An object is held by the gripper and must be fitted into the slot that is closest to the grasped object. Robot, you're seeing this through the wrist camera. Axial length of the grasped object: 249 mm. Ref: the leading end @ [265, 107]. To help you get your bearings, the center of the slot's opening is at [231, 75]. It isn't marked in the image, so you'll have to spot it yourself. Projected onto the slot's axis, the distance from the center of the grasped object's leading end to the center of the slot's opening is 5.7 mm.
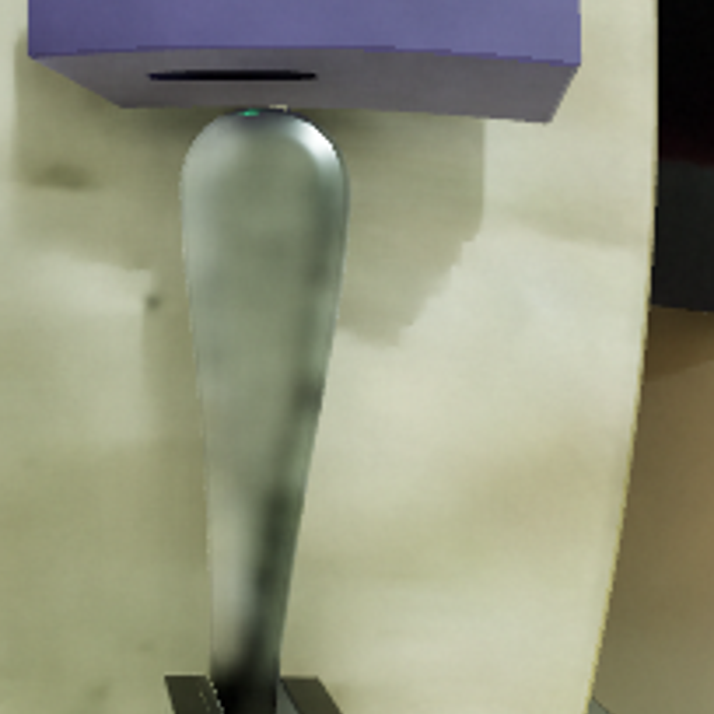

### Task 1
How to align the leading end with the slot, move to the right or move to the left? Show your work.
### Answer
Leading end at [265, 107], slot at [231, 75]
Gap along the axis ≈ 5.7 mm
Pushed straight in, it lands at [265, 70]
Its miss has a component of 34.5 px to the right
Scale that way ≈ 6.86 px/mm
Offset = 34.5 / 6.86 = 5.0 mm
=> left

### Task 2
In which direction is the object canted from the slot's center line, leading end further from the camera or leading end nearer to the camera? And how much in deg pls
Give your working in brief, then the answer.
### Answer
If it were straight, the object would be seen about 79° from end-on
It's seen about 81° from end-on
Its back end leans 81 - 79 = 2° further from the camera, so its leading end points nearer to the camera
=> nearer, 2°
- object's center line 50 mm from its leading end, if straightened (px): [256, 440]
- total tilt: 2°
